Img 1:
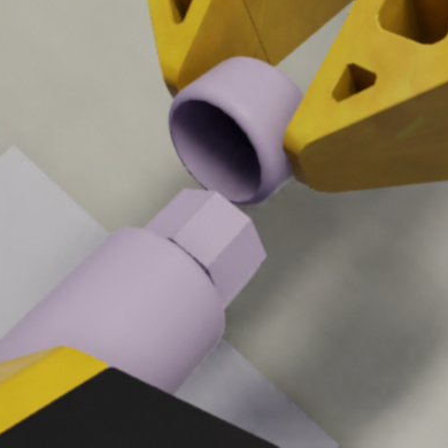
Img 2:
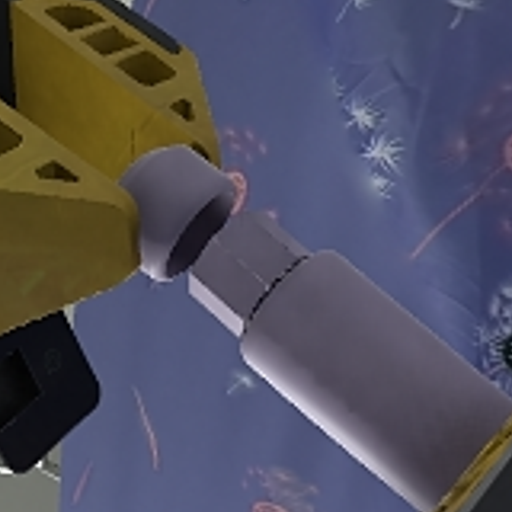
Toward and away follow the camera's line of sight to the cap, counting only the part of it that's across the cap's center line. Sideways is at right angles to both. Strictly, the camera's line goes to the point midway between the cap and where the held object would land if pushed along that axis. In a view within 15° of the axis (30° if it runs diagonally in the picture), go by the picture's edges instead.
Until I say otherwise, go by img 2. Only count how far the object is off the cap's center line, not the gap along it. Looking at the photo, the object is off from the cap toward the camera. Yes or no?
Yes
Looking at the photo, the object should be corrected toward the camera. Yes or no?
No
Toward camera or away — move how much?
10.0 mm away from the camera.
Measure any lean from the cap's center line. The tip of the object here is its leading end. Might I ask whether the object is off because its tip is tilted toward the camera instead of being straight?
No
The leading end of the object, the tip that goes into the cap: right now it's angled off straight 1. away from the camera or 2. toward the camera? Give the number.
1
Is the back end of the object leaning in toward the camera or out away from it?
toward
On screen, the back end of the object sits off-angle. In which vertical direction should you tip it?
Up
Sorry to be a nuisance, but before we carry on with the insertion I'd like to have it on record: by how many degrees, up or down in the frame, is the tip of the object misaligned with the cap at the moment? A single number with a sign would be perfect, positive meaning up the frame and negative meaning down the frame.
+4°
